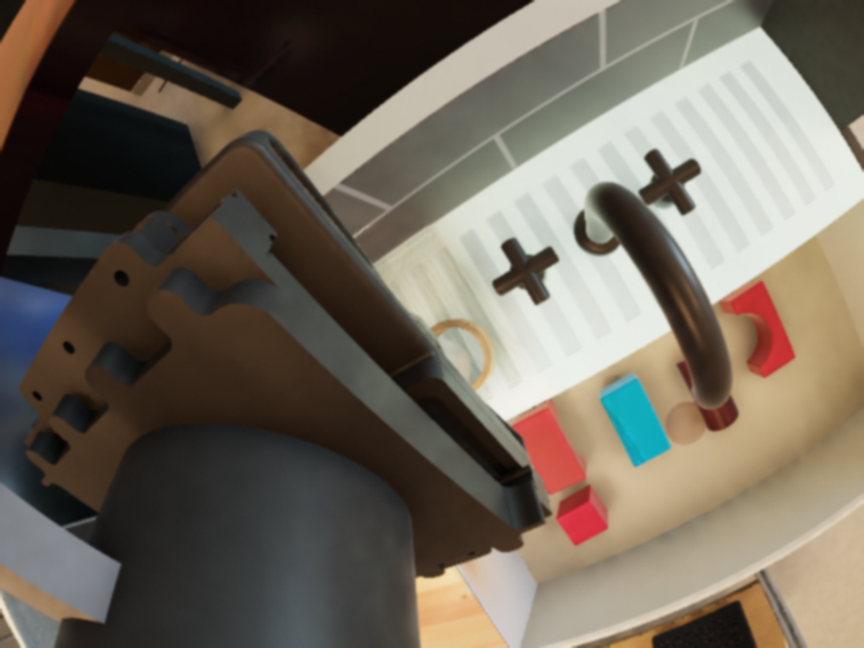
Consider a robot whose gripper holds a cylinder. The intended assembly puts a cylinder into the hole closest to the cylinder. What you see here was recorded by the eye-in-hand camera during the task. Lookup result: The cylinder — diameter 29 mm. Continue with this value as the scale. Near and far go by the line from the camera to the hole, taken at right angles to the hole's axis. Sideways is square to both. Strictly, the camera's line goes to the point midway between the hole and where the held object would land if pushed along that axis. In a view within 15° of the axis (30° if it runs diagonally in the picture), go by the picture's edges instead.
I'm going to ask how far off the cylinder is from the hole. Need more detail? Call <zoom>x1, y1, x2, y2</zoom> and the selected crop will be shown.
<zoom>400, 290, 540, 430</zoom>
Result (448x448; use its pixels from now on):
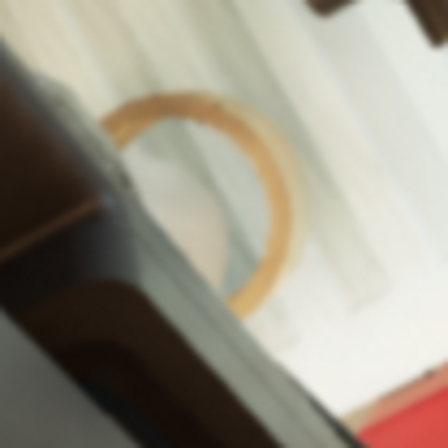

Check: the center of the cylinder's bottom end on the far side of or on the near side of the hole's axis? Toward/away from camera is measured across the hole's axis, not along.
far side

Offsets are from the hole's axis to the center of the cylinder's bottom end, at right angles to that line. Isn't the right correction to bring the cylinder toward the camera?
Yes

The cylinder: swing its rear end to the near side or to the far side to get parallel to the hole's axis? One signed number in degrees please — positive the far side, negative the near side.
+4

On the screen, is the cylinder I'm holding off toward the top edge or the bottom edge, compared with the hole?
bottom
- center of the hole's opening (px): (172, 218)
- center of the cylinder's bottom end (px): (141, 247)
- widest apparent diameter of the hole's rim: 199 px
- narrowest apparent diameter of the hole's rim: 187 px
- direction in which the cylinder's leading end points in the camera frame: [0.35, 0.11, 0.93]
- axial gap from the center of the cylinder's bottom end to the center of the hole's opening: 3.6 mm
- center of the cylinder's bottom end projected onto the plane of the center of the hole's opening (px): (148, 244)
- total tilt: 9°
